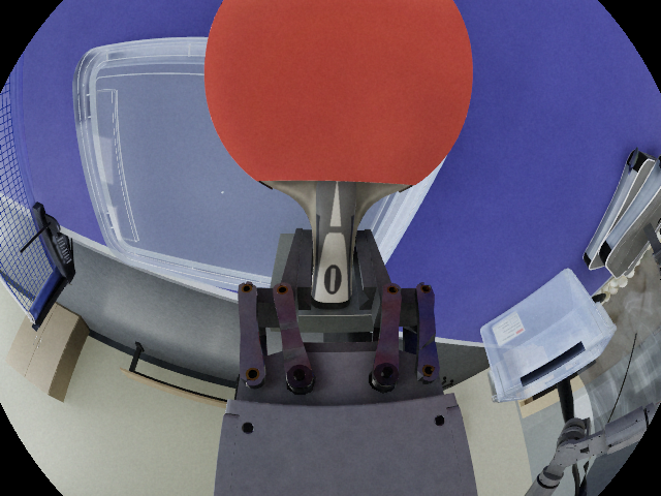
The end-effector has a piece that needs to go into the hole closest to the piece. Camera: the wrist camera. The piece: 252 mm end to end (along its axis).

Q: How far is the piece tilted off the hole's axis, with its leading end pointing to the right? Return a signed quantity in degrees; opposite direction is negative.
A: -1
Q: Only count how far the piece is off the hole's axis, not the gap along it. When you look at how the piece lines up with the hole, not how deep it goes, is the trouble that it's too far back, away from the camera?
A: Yes
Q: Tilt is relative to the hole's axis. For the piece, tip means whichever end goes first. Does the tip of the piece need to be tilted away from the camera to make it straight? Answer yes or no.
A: yes
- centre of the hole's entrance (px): (330, 297)
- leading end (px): (331, 293)
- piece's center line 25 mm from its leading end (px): (332, 270)
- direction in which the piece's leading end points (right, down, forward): [-0.03, 0.81, 0.58]
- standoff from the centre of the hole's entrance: 2 mm
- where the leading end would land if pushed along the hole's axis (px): (331, 294)
